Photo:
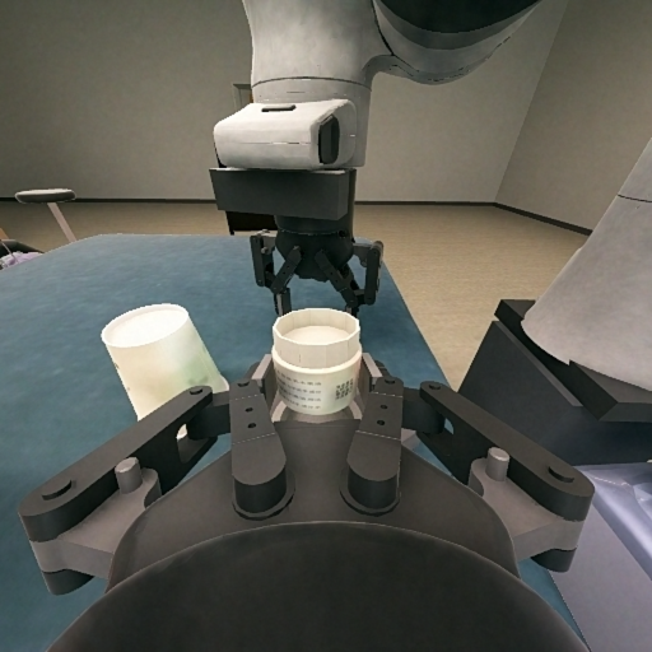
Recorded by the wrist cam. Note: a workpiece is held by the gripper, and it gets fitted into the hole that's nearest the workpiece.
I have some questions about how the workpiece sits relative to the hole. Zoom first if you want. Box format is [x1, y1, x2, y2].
[200, 260, 430, 490]
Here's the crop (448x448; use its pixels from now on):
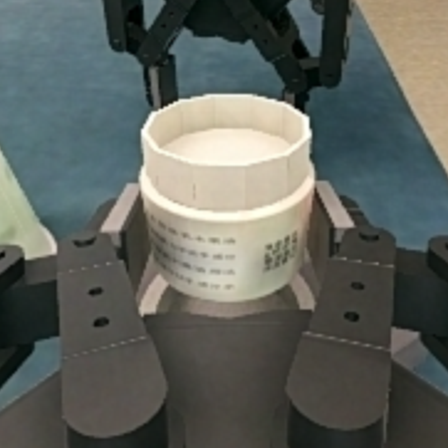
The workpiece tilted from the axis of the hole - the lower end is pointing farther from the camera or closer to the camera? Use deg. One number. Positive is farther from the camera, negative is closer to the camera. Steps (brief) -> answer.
If it were straight, the workpiece would be seen about 40° from end-on
It's seen about 51° from end-on
Its back end leans 51 - 40 = 11° farther from the camera, so its lower end points closer to the camera
=> -11
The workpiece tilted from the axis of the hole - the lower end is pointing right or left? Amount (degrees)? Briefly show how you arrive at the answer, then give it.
Lower end at (229, 248)
30 mm back along its center line: (227, 167)
If it were straight, that would be at (228, 178)
The difference has a component of 0.5 px left
At about 3.43 px/mm, that's 0.5 / 3.43 = 0.1 mm
Its back end leans asin(0.1 / 30) = 0° that way
=> 0°
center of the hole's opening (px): (228, 313)
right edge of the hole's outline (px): (300, 311)
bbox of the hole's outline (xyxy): [154, 255, 301, 388]
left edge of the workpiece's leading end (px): (153, 249)
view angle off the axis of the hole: 33°
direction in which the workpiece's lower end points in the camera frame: [0.00, 0.90, 0.43]
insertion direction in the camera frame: [-0.01, 0.81, 0.58]
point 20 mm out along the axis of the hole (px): (227, 279)
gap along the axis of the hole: 36.2 mm
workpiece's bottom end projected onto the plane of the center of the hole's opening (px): (229, 313)
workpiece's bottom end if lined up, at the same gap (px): (227, 247)
